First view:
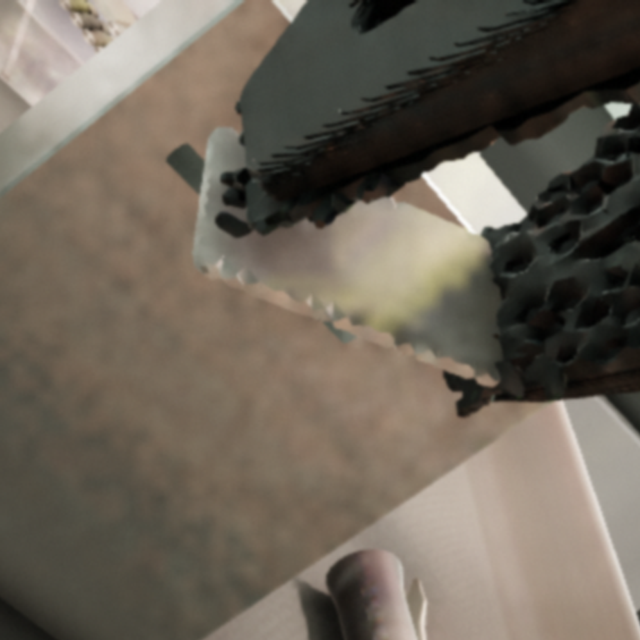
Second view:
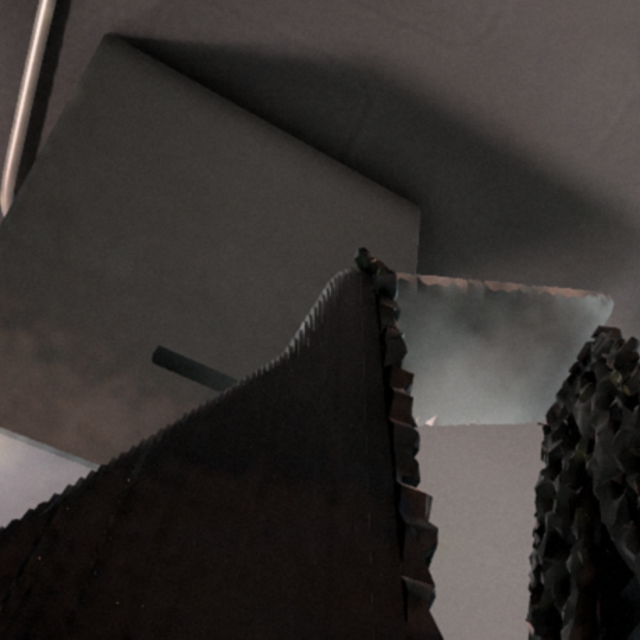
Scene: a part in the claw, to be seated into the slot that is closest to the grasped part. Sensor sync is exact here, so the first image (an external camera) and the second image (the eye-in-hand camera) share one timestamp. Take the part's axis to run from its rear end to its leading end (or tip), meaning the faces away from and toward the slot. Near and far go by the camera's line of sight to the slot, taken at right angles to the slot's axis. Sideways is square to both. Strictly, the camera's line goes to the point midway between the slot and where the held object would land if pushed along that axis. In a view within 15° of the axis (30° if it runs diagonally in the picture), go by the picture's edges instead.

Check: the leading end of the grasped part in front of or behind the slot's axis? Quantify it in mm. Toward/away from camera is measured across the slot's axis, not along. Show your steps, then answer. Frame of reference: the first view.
The first view: leading end at [359, 187], slot at [269, 248]
The second view: leading end at [438, 423], slot at [259, 399]
Let g be the gap along the axis, d the offset away from the first view's camera, and s the offset to the right in the first view
s ≈ 9.0 mm
In the first view it looks -6.8 mm out along the axis: 0.43 g + 0.9 d - 0.05 s = -6.8
In the second view it looks 10.5 mm out along the axis: 0.7 g + 0.28 d - 0.65 s = 10.5
Solving: g = 32.4 mm, d = -22.5 mm
Final answer: in front, 22.5 mm
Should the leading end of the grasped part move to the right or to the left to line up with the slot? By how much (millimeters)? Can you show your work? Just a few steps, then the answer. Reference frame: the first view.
Leading end at [359, 187], slot at [269, 248]
Gap along the axis ≈ 32.1 mm
Pushed straight in, it lands at [358, 76]
Its miss has a component of 78.1 px to the right
Scale that way ≈ 8.7 px/mm
Offset = 78.1 / 8.7 = 9.0 mm
Final answer: left, 9.0 mm
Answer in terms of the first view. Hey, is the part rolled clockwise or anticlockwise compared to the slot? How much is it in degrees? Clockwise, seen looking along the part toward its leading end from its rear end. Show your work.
Across its leading end, its midline runs from [212, 123] to [491, 245]
Matched to the slot, that would run from [250, 83] to [454, 277]
So it's rolled about 22° anticlockwise
Final answer: anticlockwise, 22°
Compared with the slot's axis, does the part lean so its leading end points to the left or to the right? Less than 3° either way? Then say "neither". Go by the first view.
neither
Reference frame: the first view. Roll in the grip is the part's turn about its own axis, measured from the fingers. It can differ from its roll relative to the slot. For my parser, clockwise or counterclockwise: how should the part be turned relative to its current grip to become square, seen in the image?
clockwise
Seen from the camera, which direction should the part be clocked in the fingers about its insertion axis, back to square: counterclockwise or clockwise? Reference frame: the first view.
clockwise
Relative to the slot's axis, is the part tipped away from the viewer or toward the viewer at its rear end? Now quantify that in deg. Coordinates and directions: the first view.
away, 16°
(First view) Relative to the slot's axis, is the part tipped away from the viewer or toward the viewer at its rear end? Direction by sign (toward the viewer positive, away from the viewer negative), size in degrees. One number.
-16
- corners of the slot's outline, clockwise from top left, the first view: [163, 158], [185, 140], [366, 330], [345, 345]
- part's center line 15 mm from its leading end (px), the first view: [361, 295]
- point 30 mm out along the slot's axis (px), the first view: [255, 373]
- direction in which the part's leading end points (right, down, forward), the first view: [-0.11, -0.74, 0.66]
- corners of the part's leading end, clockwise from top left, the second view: [316, 419], [538, 416], [544, 425], [321, 430]
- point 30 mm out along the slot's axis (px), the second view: [370, 269]
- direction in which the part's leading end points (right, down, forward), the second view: [-0.39, 0.78, 0.49]
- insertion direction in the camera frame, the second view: [-0.59, 0.60, 0.55]
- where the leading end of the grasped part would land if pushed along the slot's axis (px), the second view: [299, 555]
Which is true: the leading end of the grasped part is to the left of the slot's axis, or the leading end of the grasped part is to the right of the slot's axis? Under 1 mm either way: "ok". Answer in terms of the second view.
right
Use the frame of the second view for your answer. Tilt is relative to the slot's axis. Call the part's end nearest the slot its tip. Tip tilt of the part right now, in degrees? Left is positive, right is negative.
-15°
